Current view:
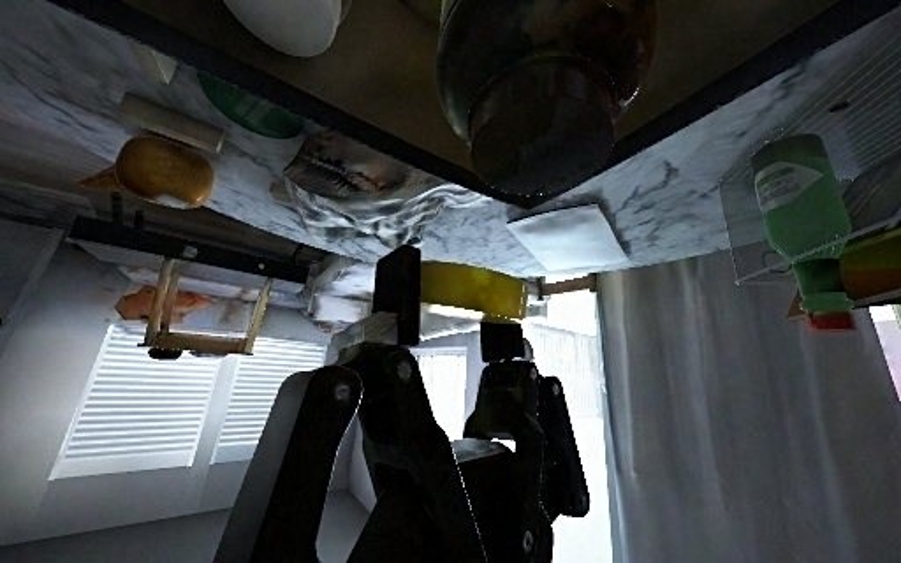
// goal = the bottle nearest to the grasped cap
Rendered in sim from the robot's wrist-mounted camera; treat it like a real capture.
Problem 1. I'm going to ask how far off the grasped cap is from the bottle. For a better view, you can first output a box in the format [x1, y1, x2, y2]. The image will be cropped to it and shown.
[310, 0, 740, 430]
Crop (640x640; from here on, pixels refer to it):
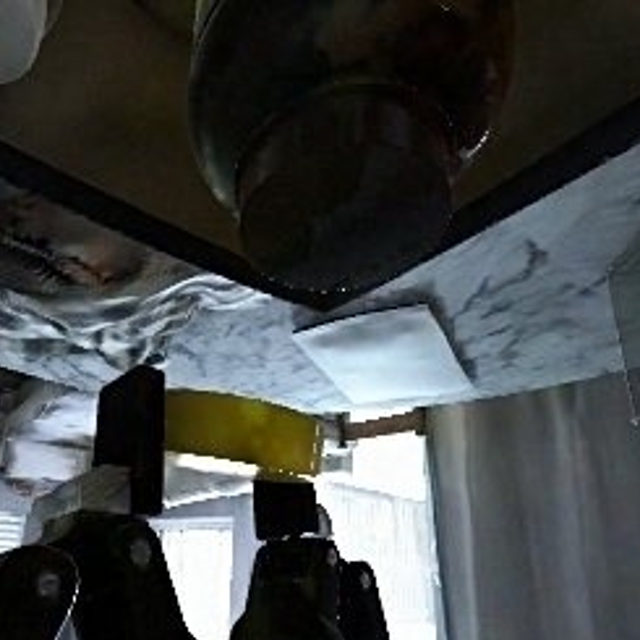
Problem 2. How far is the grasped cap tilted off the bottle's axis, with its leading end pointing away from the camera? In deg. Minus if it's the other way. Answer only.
-5
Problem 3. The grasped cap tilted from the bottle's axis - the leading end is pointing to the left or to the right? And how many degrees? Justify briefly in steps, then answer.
Leading end at x=226, y=417
10 mm back along its center line: x=221, y=450
If it were straight, that would be at x=224, y=450
The difference has a component of 4.0 px to the left
At about 3.42 px/mm, that's 4.0 / 3.42 = 1.2 mm
Its back end leans asin(1.2 / 10) = 7° that way, so its leading end points to the right
Answer: 7 deg right
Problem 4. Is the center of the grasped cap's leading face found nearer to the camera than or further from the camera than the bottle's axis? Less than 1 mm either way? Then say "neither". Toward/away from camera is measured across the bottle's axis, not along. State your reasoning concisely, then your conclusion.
Leading end at x=226, y=417, bottle at x=338, y=235
Gap along the axis ≈ 38.8 mm
Pushed straight on, it lands at x=233, y=301
Its miss has a component of 62.1 px further from the camera
Scale that way ≈ 2.17 px/mm
Offset = 62.1 / 2.17 = 28.6 mm
Answer: Further
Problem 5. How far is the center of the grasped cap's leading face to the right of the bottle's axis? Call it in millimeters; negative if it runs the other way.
-28.8
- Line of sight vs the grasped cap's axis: 79 deg
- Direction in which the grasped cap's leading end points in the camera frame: [0.17, -0.97, 0.19]
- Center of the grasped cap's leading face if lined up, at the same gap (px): x=342, y=380
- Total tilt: 8 deg
